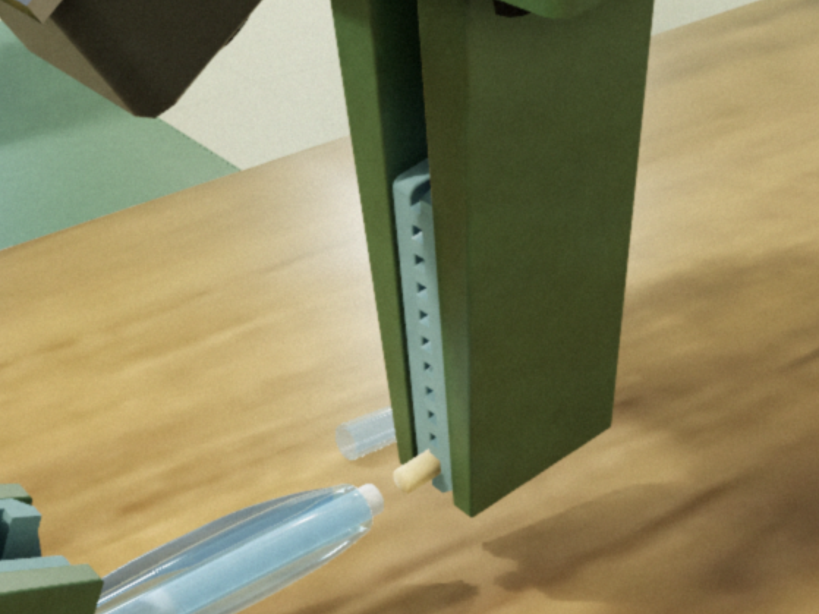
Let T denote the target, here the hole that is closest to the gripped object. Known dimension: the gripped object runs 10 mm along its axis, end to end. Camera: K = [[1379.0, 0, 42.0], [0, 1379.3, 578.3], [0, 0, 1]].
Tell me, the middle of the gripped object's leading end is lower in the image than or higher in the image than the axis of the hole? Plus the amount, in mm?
0.2 mm higher

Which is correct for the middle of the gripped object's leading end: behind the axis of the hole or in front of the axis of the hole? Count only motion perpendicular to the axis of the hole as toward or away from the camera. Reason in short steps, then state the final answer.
Leading end at (400, 482), hole at (374, 498)
Gap along the axis ≈ 2.9 mm
Pushed straight in, it lands at (382, 491)
Its miss has a component of 9.8 px toward the viewer
Scale that way ≈ 3.62 px/mm
Offset = 9.8 / 3.62 = 2.7 mm
Answer: in front
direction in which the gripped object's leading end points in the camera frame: [-0.84, 0.51, -0.18]
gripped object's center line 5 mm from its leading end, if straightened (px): (431, 466)
